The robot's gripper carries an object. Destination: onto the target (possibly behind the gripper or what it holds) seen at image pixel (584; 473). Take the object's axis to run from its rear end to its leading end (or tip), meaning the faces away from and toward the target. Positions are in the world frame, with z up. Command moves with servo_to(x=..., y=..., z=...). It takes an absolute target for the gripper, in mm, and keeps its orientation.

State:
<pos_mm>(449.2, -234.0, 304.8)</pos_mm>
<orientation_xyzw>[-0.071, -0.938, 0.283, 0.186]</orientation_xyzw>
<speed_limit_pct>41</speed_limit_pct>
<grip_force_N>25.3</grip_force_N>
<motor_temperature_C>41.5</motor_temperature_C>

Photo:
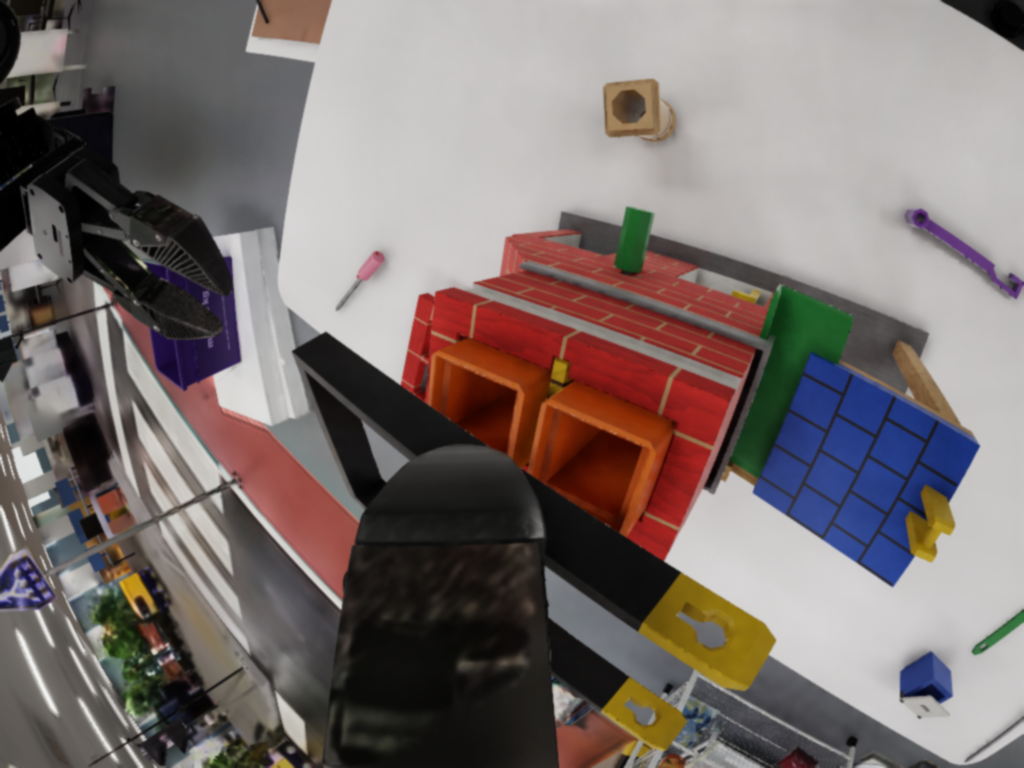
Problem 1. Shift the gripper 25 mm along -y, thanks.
servo_to(x=449.2, y=-259.0, z=304.8)

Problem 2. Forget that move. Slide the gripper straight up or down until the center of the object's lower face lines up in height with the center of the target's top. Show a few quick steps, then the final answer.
Now at (449.2, -234.0, 304.8)
Move by (0.0, 0.0, -37.5)
x: 449.2 + 0.0 = 449.2
y: -234.0 + 0.0 = -234.0
z: 304.8 - 37.5 = 267.3
=> servo_to(x=449.2, y=-234.0, z=267.3)
